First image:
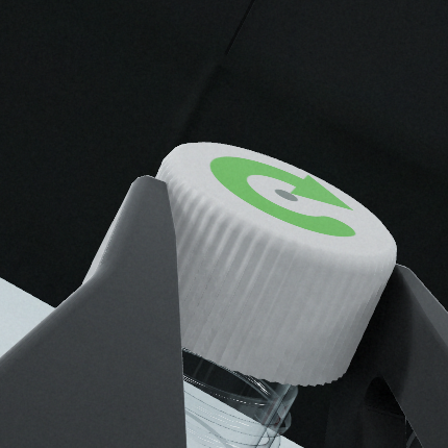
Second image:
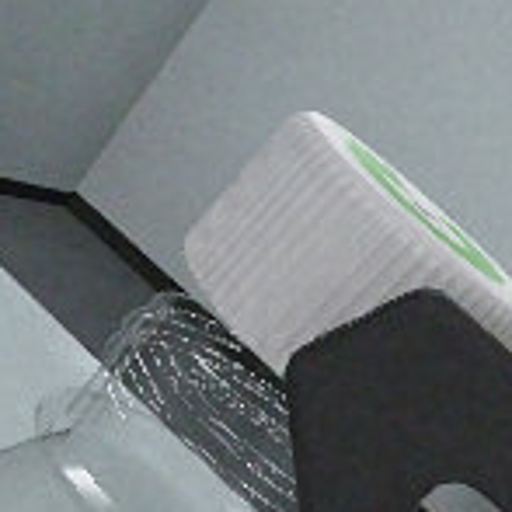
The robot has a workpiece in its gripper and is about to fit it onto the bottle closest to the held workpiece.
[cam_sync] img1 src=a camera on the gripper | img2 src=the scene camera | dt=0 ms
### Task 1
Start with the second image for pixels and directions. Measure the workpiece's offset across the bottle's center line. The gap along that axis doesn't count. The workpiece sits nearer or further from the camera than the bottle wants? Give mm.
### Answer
Further, 1.5 mm.

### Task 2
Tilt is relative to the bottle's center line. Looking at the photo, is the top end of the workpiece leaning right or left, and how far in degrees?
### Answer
Right, 3°

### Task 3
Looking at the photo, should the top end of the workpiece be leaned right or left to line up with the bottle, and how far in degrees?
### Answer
Left, 3°

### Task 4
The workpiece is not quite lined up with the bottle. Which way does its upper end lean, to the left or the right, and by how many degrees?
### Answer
To the right, 3°

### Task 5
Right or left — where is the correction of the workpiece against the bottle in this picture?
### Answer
Left

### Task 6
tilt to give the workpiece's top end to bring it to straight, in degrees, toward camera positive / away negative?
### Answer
-4°

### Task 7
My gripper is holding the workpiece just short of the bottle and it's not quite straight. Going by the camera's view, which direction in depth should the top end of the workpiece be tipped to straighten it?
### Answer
Away from the camera
